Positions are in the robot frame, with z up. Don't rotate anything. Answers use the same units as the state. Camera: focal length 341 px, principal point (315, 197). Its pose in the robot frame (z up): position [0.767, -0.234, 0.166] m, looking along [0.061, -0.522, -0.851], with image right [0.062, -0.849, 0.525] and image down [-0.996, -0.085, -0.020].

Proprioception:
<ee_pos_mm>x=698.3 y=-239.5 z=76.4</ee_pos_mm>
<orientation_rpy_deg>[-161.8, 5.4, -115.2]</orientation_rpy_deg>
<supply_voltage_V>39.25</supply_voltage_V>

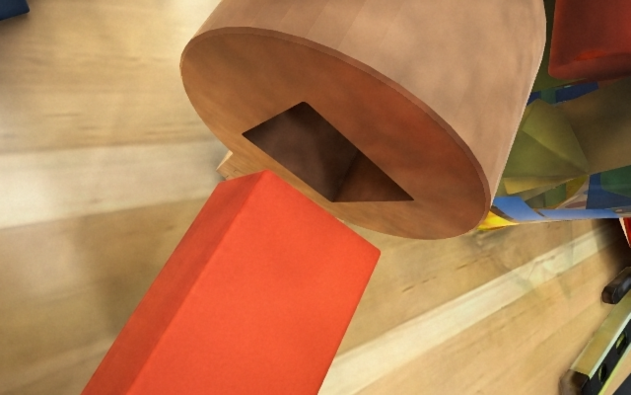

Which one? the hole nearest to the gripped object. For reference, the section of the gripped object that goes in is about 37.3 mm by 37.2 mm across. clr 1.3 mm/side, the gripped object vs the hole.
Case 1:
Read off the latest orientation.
[-161.8, 5.4, -115.2]
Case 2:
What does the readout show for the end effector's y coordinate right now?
-239.5 mm
